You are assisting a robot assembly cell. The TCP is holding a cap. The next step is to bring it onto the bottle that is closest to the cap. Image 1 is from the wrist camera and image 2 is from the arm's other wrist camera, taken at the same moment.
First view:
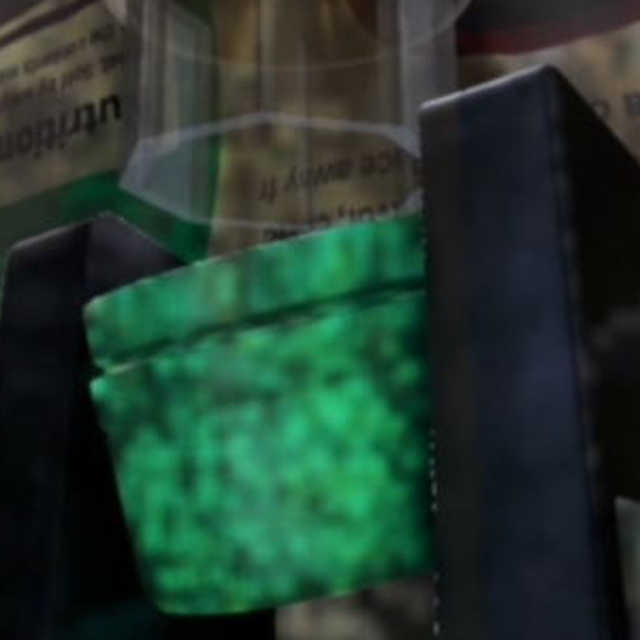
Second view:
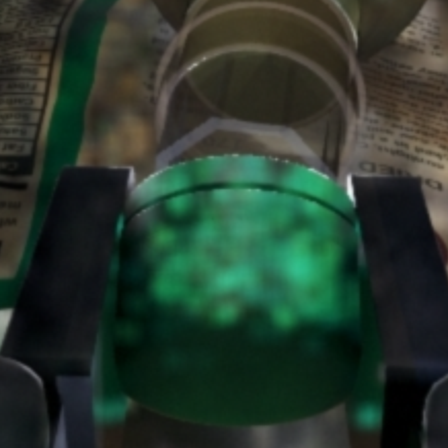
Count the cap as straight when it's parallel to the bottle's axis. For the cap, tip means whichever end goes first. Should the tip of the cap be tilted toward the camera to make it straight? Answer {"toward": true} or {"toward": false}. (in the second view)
{"toward": false}
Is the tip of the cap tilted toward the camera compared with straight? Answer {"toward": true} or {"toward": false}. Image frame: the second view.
{"toward": true}
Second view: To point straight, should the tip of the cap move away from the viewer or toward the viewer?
away
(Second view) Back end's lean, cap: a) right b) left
a
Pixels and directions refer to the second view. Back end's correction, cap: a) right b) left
b
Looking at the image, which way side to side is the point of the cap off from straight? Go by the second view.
Left
